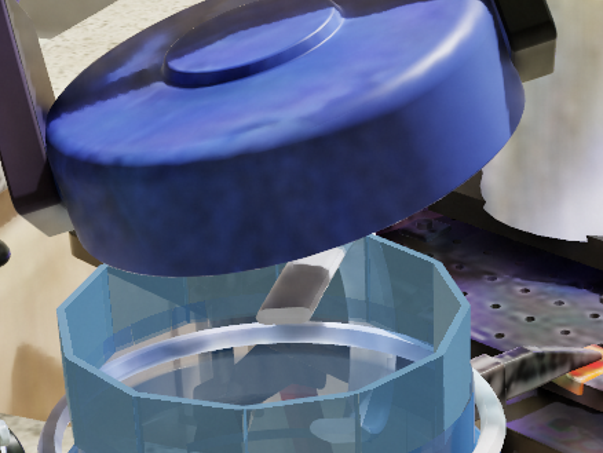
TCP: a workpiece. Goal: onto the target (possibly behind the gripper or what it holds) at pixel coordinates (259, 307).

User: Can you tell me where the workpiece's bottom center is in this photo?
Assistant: (299, 159)
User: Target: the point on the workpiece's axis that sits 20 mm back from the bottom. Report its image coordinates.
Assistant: (260, 48)
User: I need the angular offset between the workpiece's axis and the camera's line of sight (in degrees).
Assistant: 65°
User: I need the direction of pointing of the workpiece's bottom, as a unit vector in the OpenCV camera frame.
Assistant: [0.31, 0.82, 0.48]
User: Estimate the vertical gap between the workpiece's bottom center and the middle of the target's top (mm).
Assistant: 23 mm
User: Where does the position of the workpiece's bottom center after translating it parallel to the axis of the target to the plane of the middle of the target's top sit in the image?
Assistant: (304, 289)
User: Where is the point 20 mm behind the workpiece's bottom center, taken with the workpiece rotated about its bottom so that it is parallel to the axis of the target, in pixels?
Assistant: (294, 38)
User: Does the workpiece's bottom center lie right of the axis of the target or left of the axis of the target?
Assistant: Right
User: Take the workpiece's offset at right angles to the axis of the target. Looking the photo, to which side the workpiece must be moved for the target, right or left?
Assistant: Left
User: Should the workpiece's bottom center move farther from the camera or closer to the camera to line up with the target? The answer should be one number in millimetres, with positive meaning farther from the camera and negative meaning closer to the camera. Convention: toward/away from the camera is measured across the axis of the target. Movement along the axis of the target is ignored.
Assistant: -6
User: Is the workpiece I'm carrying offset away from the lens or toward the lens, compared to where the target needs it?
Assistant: It's offset away from the lens.
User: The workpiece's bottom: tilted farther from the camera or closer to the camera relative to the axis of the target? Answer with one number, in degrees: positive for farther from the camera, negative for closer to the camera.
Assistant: 4
